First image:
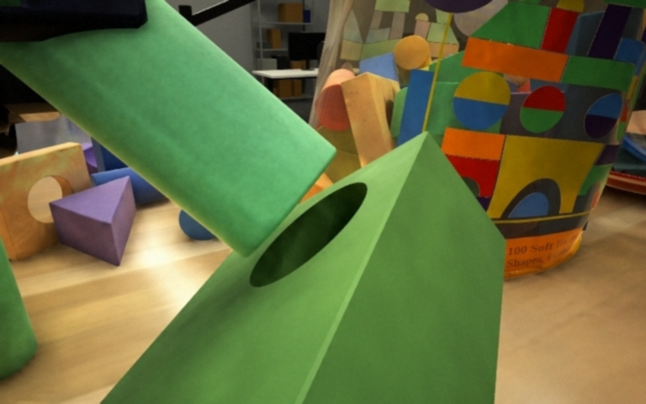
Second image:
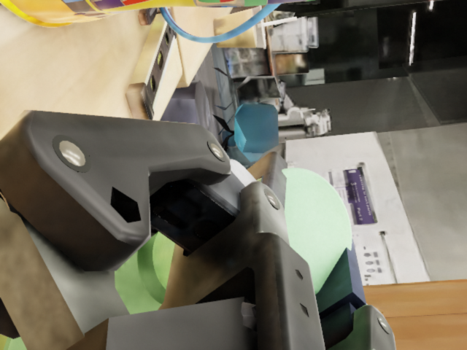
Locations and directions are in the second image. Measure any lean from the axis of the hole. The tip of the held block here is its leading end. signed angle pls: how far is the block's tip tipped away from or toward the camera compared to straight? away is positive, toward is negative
+11°
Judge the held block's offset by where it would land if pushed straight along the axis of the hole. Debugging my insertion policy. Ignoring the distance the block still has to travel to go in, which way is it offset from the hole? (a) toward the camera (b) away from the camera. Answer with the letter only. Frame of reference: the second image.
b
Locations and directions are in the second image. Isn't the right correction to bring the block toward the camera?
Yes
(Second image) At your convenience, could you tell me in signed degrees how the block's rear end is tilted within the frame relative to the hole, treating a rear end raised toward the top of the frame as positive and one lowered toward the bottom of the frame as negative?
+3°
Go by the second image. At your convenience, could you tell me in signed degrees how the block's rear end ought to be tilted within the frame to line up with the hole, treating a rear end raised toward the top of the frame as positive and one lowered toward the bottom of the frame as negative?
-3°
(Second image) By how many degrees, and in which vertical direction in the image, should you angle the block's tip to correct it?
3° up
